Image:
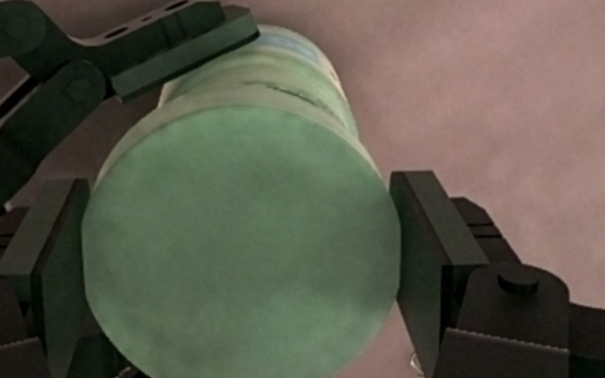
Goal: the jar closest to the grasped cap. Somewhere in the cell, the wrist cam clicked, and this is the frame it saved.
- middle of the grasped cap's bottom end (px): (239, 226)
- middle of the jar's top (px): (253, 181)
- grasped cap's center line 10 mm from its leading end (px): (238, 252)
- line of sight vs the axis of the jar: 24 deg
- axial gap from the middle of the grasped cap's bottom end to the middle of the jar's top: 29.4 mm
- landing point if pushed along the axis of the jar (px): (238, 163)

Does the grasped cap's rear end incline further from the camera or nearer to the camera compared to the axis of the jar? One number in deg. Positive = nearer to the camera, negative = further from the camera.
1

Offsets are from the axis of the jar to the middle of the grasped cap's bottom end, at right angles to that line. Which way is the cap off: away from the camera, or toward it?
toward

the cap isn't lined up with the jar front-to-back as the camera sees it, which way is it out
forward, toward the camera
